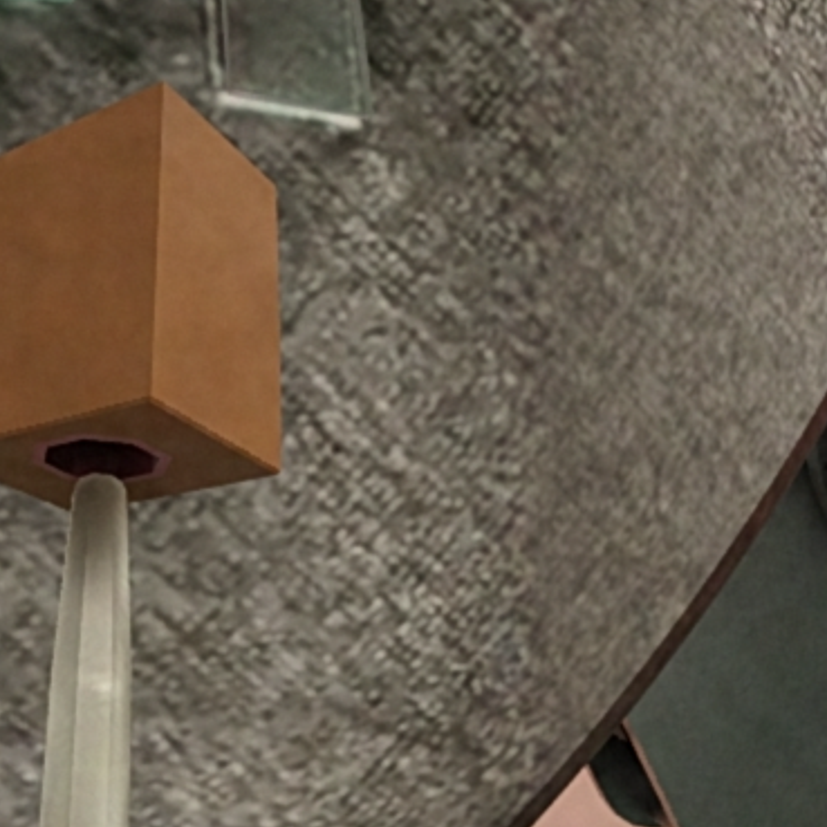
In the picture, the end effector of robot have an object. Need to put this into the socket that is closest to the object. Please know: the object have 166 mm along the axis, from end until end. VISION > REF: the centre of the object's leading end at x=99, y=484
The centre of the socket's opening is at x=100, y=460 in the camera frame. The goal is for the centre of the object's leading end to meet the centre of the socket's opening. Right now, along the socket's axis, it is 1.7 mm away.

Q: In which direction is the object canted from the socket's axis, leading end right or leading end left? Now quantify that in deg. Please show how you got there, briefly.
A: Leading end at x=99, y=484
30 mm back along its center line: x=89, y=695
If it were straight, that would be at x=85, y=703
The difference has a component of 4.1 px right
At about 8.02 px/mm, that's 4.1 / 8.02 = 0.5 mm
Its tail end leans asin(0.5 / 30) = 1° that way, so its leading end points left
Final answer: 1 deg left
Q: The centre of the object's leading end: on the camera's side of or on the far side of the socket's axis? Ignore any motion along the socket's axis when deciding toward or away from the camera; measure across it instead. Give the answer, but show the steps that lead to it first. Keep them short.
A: Leading end at x=99, y=484, socket at x=100, y=460
Gap along the axis ≈ 1.7 mm
Pushed straight in, it lands at x=100, y=472
Its miss has a component of 12.1 px away from the camera
Scale that way ≈ 2.48 px/mm
Offset = 12.1 / 2.48 = 4.9 mm
Final answer: far side
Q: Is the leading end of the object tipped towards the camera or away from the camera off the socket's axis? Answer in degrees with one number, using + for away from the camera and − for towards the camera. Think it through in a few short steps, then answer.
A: If it were straight, the object would be seen about 71° from end-on
It's seen about 61° from end-on
Its tail end leans 71 - 61 = 10° towards the camera, so its leading end points away from the camera
Final answer: 10
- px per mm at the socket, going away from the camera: 2.6
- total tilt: 10 deg
